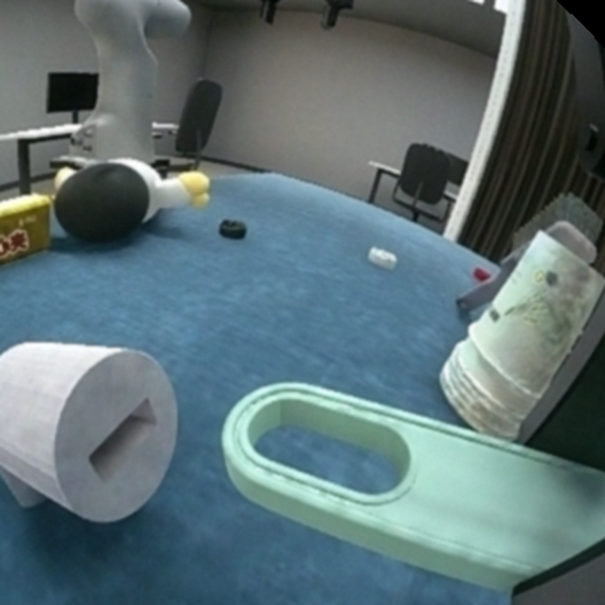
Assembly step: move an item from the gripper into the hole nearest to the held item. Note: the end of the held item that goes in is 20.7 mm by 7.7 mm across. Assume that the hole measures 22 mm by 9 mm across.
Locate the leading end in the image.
(233, 422)
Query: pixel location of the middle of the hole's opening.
(126, 439)
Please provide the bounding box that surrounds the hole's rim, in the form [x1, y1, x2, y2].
[87, 396, 158, 485]
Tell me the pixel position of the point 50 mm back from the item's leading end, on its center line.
(528, 522)
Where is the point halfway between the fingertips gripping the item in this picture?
(586, 521)
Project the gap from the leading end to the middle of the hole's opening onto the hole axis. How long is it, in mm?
30 mm
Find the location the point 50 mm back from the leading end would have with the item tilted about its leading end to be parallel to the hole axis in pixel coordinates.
(546, 471)
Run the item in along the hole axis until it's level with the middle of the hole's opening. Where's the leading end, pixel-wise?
(105, 396)
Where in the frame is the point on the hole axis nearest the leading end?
(244, 472)
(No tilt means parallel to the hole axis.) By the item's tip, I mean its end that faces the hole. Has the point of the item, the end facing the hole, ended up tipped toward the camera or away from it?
Toward the camera
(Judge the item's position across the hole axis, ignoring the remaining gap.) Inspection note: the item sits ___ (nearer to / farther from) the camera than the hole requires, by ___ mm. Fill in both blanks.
Nearer to, 10 mm
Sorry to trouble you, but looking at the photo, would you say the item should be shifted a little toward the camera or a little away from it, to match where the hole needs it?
away
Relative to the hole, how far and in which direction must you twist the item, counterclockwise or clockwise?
Twist it 6° clockwise.
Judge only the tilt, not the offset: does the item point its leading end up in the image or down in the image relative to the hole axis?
up
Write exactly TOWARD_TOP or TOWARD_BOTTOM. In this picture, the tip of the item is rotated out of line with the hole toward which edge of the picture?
TOWARD_TOP
